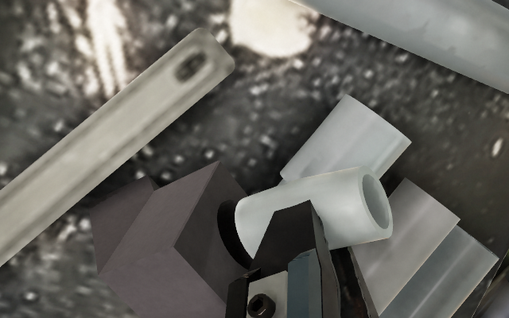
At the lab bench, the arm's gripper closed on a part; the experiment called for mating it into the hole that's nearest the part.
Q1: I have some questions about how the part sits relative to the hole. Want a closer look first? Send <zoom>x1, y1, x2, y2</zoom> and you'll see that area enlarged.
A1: <zoom>120, 58, 380, 318</zoom>
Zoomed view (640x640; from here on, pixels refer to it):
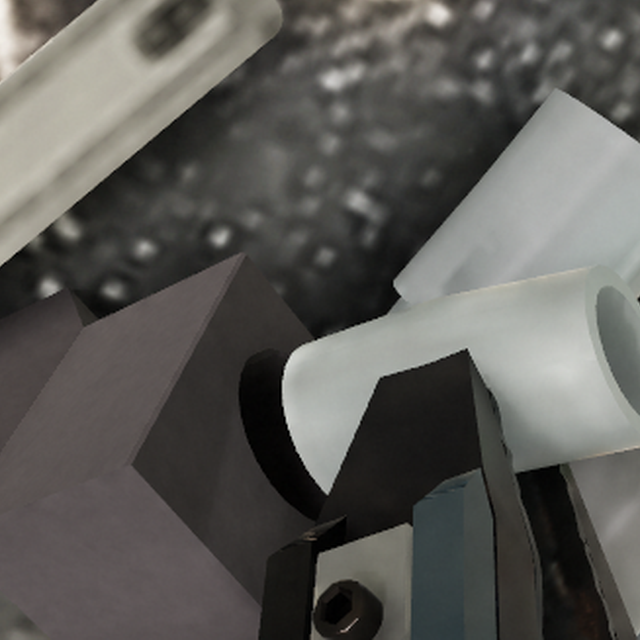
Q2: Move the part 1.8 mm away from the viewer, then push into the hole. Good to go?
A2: No. Swing the part's rear end 5° toward the top of the picture, pivoting on its leading end. Then make that move, and guide it straight in.
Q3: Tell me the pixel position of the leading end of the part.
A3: (338, 427)
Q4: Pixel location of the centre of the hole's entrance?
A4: (302, 437)
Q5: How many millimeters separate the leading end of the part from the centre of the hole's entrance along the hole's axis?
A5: 6.6 mm
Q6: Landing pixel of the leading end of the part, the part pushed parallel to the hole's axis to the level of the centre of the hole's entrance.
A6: (295, 443)
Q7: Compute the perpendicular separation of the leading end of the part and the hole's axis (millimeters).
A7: 1.9
